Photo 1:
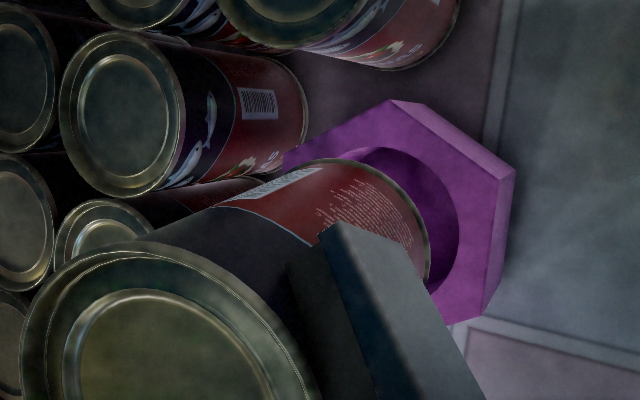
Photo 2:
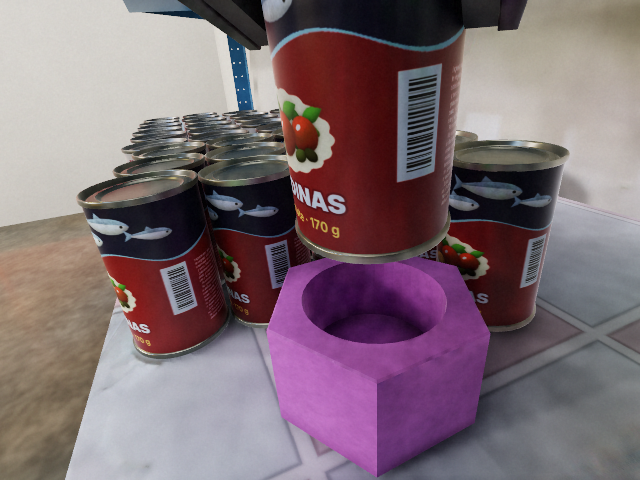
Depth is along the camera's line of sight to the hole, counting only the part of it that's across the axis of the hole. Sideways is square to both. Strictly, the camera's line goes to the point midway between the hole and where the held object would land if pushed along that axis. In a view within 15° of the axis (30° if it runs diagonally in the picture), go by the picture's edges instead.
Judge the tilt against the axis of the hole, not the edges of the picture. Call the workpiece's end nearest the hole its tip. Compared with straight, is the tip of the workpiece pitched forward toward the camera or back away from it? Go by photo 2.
The tip is pitched back away from the camera.
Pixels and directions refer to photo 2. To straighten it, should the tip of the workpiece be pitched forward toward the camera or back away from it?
The tip should be pitched forward toward the camera.
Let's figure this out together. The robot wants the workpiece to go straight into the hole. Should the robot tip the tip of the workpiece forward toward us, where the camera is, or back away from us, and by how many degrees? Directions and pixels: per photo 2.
Forward toward us, 7 degrees.
